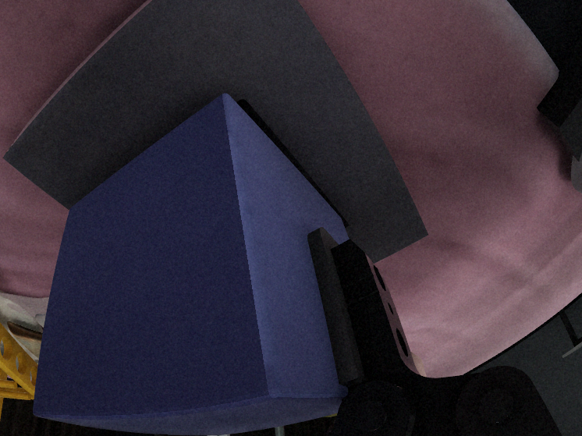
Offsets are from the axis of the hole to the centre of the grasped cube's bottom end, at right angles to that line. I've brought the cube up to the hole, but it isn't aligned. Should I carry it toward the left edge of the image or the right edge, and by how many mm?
The right edge, 5 mm

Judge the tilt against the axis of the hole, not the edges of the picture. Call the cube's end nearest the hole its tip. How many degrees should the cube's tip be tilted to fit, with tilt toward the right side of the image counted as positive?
4°

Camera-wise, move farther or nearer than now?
Farther

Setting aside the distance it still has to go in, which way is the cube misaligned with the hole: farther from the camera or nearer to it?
Nearer

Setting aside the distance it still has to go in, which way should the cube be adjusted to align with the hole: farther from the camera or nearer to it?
Farther

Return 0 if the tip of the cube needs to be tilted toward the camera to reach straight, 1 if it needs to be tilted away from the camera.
1

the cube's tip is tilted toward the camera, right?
yes

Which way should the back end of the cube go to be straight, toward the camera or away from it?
Toward the camera, by 3°.
